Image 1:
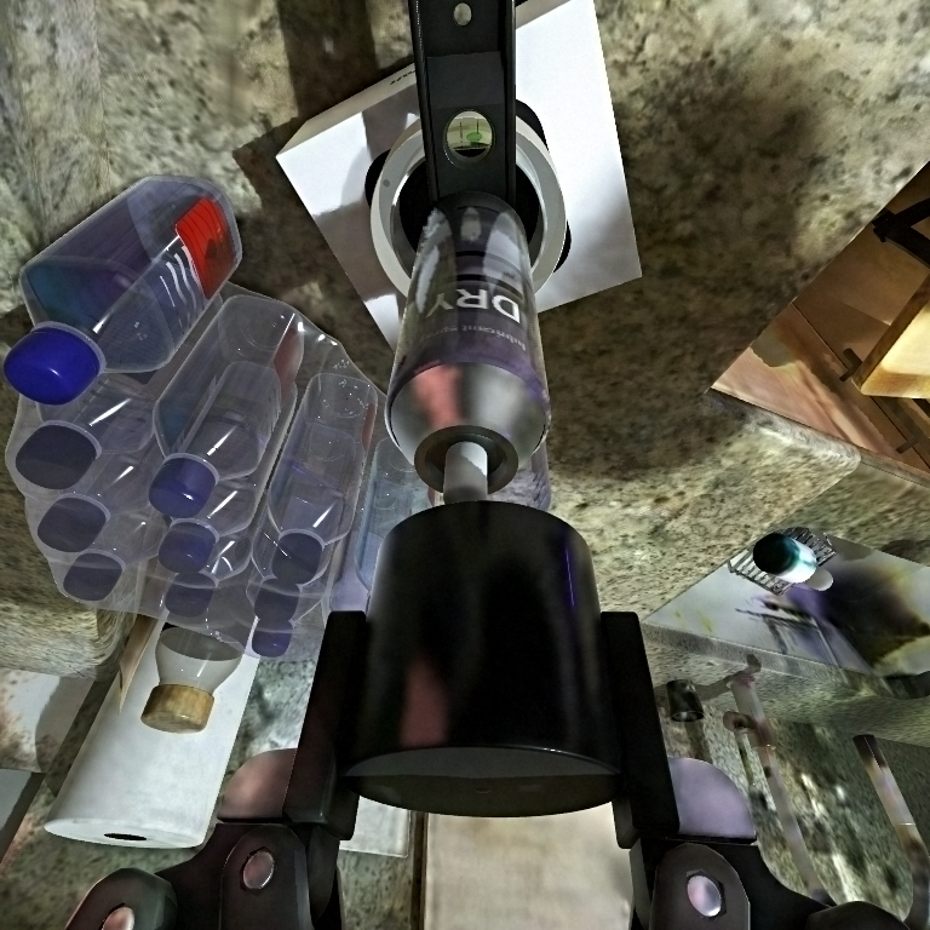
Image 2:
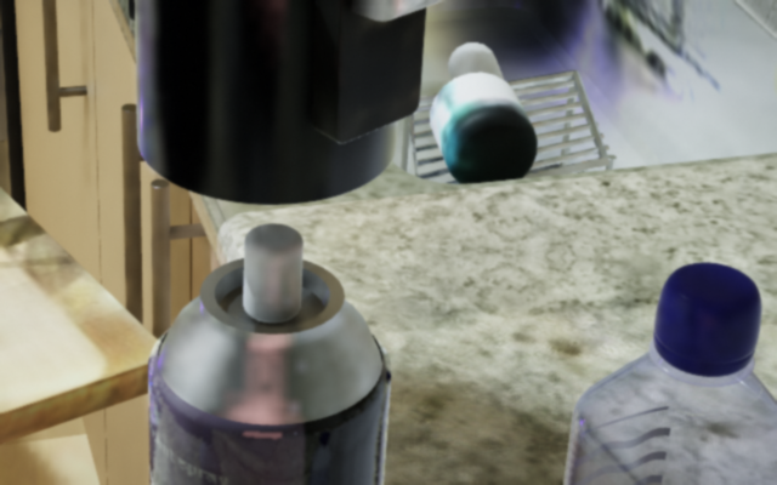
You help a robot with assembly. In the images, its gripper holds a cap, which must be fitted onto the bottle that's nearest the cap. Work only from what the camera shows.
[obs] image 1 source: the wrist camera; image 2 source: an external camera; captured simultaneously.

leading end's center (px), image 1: x=483, y=568
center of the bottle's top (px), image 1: x=465, y=501
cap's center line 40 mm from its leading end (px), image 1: x=482, y=750
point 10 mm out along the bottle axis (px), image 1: x=464, y=532
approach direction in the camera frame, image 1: [0.02, -0.72, 0.69]
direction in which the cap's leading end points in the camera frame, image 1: [0.03, -0.72, 0.70]
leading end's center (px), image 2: x=267, y=139
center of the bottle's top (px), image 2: x=273, y=235
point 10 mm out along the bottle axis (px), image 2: x=275, y=193
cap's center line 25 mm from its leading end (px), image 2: x=269, y=25
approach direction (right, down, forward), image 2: [-0.06, 0.85, 0.52]
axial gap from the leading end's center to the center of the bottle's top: 19.7 mm
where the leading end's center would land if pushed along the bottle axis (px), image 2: x=265, y=223
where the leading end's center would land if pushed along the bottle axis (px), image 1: x=483, y=505
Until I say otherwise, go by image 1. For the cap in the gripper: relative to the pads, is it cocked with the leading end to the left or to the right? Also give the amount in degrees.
left, 0.7 deg
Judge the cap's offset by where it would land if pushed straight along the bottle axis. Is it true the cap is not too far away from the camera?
No
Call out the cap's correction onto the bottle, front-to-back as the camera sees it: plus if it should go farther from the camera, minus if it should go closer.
-1.5 mm
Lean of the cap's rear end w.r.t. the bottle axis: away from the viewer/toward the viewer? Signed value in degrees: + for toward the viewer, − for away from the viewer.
0.6
